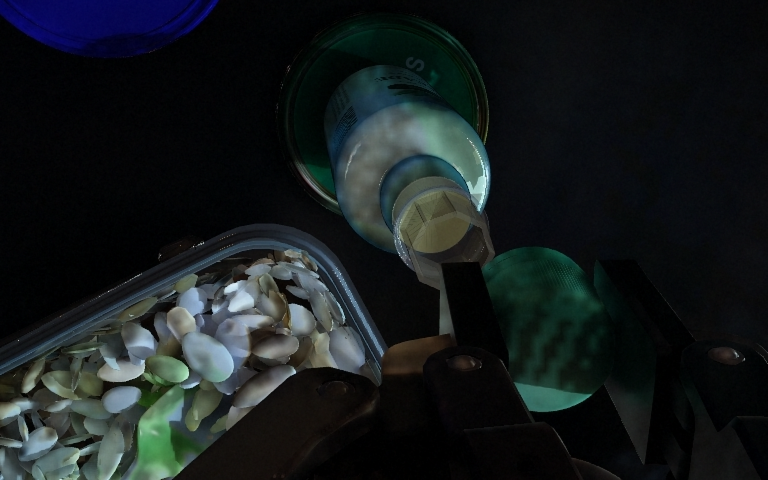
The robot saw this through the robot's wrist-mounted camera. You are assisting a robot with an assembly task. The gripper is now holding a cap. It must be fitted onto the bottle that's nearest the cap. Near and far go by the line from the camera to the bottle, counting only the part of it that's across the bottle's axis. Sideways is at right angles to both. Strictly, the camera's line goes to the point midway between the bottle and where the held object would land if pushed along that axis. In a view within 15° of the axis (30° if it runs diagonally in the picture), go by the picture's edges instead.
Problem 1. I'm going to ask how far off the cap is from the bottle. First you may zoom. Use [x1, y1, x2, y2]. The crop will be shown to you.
[360, 150, 640, 430]
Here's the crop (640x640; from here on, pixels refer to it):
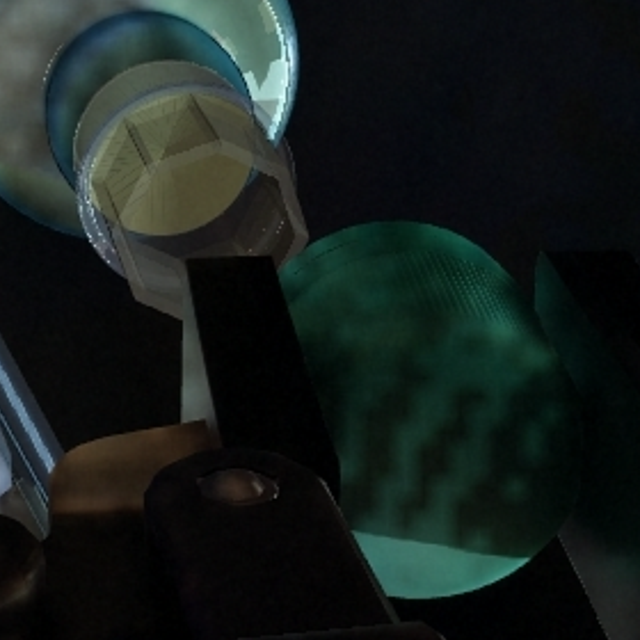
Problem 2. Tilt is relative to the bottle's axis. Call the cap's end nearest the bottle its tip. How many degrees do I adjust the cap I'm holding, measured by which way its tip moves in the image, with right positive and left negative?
-5°
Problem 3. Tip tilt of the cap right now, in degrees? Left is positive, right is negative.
-5°
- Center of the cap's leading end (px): (384, 351)
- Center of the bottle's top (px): (210, 235)
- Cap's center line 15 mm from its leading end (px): (418, 431)
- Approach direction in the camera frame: [-0.11, -0.32, 0.94]
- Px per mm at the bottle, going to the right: 9.7
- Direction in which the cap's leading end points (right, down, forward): [-0.03, -0.36, 0.93]
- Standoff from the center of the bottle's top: 0.0349 m
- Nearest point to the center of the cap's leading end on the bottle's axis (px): (282, 369)
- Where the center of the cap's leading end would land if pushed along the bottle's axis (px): (297, 221)
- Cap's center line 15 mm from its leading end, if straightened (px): (433, 424)
